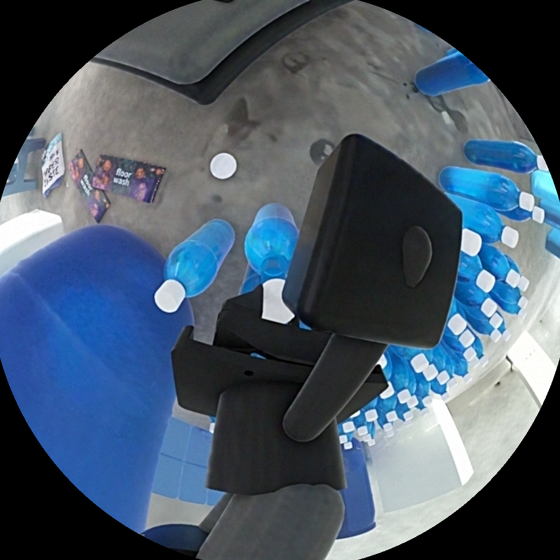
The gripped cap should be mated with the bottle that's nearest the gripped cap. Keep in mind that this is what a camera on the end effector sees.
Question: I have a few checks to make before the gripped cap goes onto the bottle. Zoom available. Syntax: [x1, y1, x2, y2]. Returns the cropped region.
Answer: [230, 230, 330, 330]
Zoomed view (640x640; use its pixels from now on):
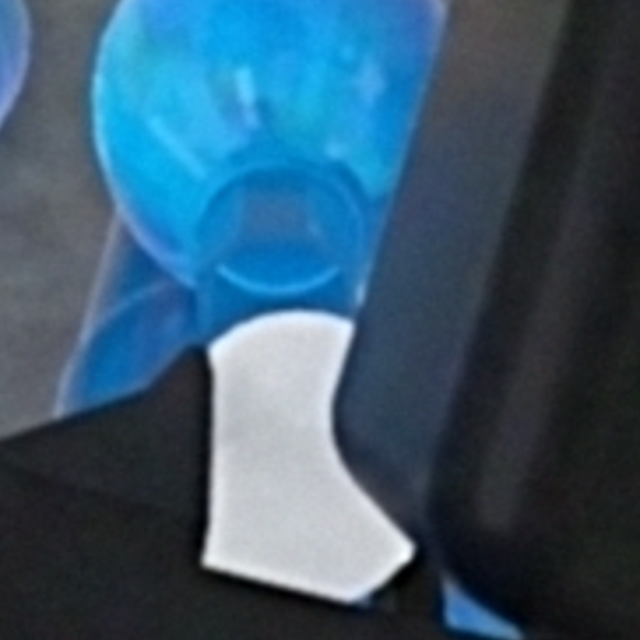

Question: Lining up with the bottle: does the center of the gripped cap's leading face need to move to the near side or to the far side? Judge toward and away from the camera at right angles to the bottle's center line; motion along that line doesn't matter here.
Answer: Near side

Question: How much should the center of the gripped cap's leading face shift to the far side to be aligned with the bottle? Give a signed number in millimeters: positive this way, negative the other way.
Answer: -5.9
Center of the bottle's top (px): [278, 304]
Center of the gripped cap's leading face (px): [299, 411]
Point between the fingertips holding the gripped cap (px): [297, 416]
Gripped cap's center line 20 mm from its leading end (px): [298, 502]
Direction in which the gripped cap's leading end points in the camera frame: [-0.01, -0.50, 0.87]
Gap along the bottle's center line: 19.4 mm
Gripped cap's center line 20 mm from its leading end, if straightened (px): [301, 501]
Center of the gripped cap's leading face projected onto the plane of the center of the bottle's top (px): [298, 338]
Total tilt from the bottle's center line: 1.1 degrees
